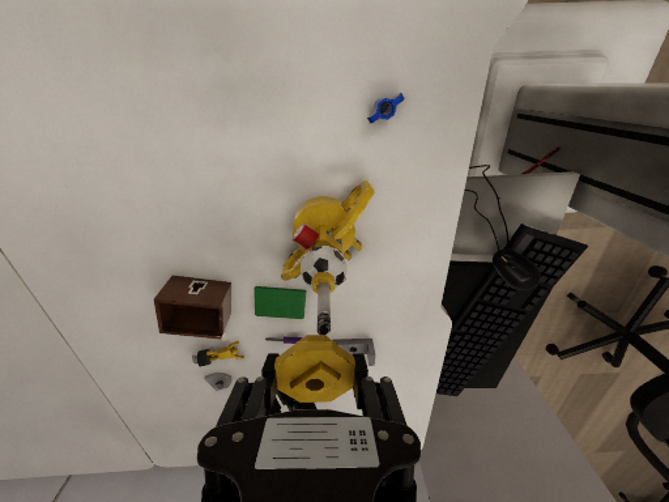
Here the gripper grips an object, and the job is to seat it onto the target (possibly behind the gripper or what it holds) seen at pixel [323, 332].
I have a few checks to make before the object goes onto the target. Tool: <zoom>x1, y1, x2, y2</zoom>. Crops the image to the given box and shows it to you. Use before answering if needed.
<zoom>240, 290, 380, 430</zoom>
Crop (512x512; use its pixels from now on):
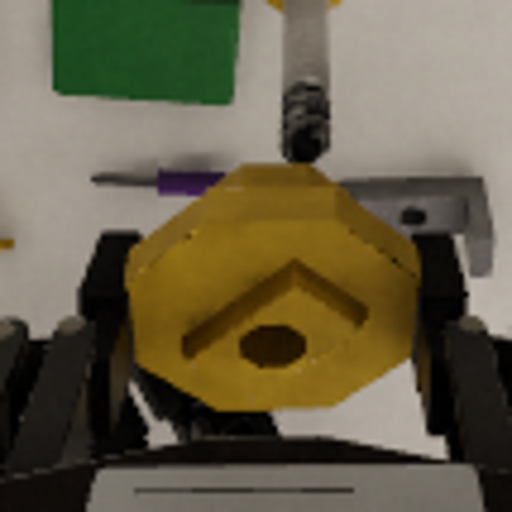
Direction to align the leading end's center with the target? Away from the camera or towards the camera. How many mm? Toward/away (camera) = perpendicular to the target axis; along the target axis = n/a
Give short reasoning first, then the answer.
Leading end at (276, 217), target at (305, 155)
Gap along the axis ≈ 12.4 mm
Pushed straight on, it lands at (277, 166)
Its miss has a component of 11.3 px away from the camera
Scale that way ≈ 3.7 px/mm
Offset = 11.3 / 3.7 = 3.1 mm
=> Towards, 3.1 mm
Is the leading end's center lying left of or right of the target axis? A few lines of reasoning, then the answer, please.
Leading end at (276, 217), target at (305, 155)
Gap along the axis ≈ 12.4 mm
Pushed straight on, it lands at (277, 166)
Its miss has a component of 27.8 px left
Scale that way ≈ 5.17 px/mm
Offset = 27.8 / 5.17 = 5.4 mm
=> Left
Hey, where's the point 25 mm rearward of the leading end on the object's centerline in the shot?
(273, 338)
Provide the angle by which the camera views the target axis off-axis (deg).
46 degrees
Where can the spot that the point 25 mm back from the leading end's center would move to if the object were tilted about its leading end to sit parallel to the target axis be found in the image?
(273, 339)
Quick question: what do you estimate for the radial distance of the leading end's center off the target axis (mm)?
6.2 mm
